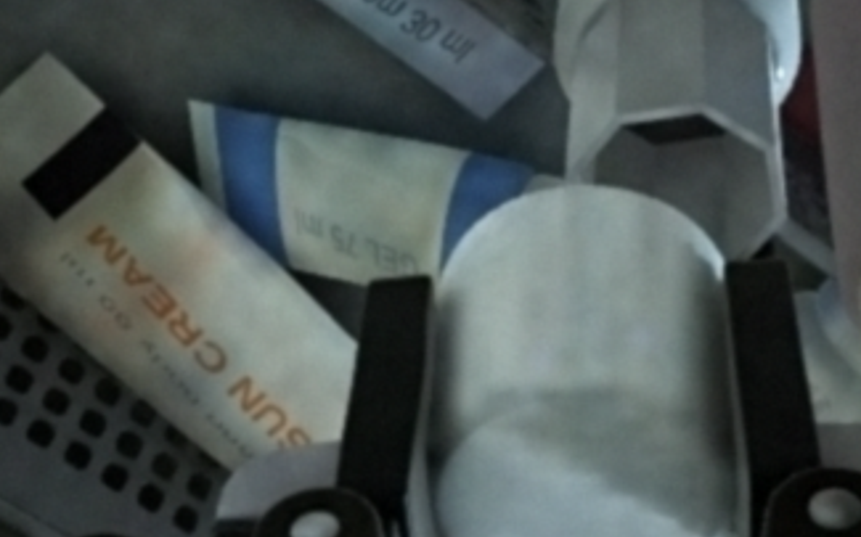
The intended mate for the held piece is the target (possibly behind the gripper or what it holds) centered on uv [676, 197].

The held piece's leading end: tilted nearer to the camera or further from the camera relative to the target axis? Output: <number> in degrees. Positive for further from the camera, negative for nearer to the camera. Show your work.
Leading end at [585, 297]
30 mm back along its center line: [580, 474]
If it were straight, that would be at [575, 471]
The difference has a component of 2.8 px further from the camera
At about 7.06 px/mm, that's 2.8 / 7.06 = 0.4 mm
Its rear end leans asin(0.4 / 30) = 1° that way, so its leading end points nearer to the camera
Answer: -1
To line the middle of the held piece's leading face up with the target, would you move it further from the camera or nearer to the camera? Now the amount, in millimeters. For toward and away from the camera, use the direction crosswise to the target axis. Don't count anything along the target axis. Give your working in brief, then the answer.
Leading end at [585, 297], target at [676, 197]
Gap along the axis ≈ 26.1 mm
Pushed straight on, it lands at [593, 173]
Its miss has a component of 21.9 px nearer to the camera
Scale that way ≈ 6.45 px/mm
Offset = 21.9 / 6.45 = 3.4 mm
Answer: 3.4 mm further
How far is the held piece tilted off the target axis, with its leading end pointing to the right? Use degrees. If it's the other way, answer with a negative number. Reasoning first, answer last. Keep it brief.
Leading end at [585, 297]
30 mm back along its center line: [580, 474]
If it were straight, that would be at [575, 471]
The difference has a component of 5.7 px to the right
At about 9.6 px/mm, that's 5.7 / 9.6 = 0.6 mm
Its rear end leans asin(0.6 / 30) = 1° that way, so its leading end points to the left
Answer: -1
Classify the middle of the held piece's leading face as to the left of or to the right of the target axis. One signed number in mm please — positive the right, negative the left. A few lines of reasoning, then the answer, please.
Leading end at [585, 297], target at [676, 197]
Gap along the axis ≈ 26.1 mm
Pushed straight on, it lands at [593, 173]
Its miss has a component of 83.6 px to the left
Scale that way ≈ 7.84 px/mm
Offset = 83.6 / 7.84 = 10.7 mm
Answer: -10.7
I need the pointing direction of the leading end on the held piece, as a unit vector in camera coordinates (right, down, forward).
[0.08, -0.60, 0.79]
